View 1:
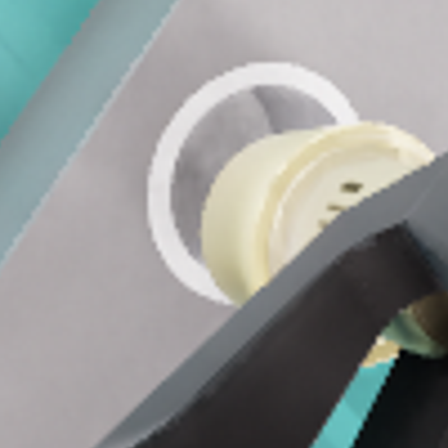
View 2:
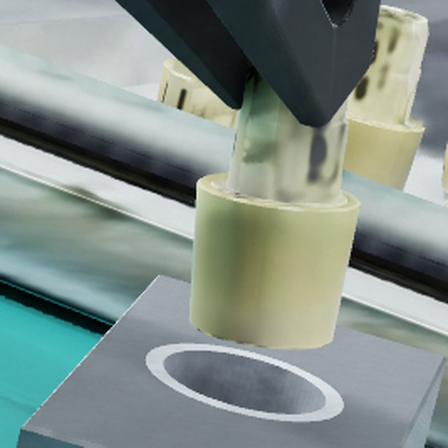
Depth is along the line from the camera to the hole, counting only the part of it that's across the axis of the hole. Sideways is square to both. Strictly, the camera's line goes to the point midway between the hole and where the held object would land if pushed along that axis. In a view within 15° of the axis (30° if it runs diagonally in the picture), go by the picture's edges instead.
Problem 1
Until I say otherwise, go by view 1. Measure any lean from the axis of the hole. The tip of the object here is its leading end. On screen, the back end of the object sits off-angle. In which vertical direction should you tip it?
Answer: Down

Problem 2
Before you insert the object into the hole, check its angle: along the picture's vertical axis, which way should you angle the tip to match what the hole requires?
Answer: Up

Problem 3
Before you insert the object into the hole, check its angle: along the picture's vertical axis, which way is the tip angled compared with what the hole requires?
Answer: Down

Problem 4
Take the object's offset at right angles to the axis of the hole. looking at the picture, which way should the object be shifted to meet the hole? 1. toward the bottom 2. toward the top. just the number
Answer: 2

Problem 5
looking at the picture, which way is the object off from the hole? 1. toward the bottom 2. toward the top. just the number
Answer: 1

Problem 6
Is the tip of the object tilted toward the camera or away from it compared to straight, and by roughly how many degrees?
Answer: Away from the camera, 6°
